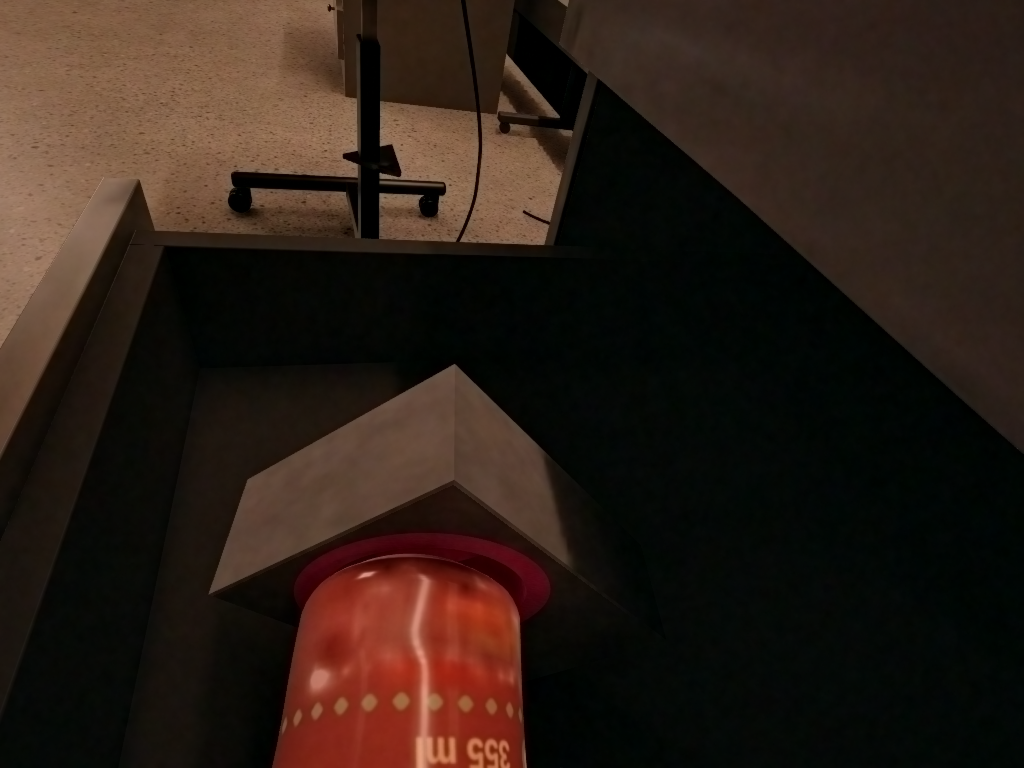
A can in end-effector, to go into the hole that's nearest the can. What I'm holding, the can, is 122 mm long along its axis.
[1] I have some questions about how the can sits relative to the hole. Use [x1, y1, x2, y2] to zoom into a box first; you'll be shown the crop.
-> [180, 298, 650, 768]
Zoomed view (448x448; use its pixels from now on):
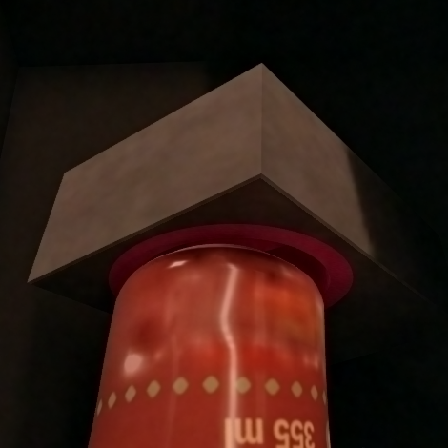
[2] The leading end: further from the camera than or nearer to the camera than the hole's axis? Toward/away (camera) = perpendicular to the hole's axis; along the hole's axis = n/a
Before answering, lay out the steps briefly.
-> Leading end at (225, 278), hole at (235, 285)
Gap along the axis ≈ 0.1 mm
Pushed straight in, it lands at (225, 278)
Its miss has a component of 7.5 px nearer to the camera
Scale that way ≈ 1.3 px/mm
Offset = 7.5 / 1.3 = 5.8 mm
Answer: Nearer
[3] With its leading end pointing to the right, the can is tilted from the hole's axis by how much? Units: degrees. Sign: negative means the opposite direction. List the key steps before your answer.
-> Leading end at (225, 278)
30 mm back along its center line: (218, 376)
If it were straight, that would be at (219, 376)
The difference has a component of 0.7 px to the left
At about 3.42 px/mm, that's 0.7 / 3.42 = 0.2 mm
Its rear end leans asin(0.2 / 30) = 0° that way
Answer: 0
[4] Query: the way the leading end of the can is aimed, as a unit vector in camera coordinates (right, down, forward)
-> [-0.07, -0.70, 0.71]
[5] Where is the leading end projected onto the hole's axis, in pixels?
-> (235, 285)
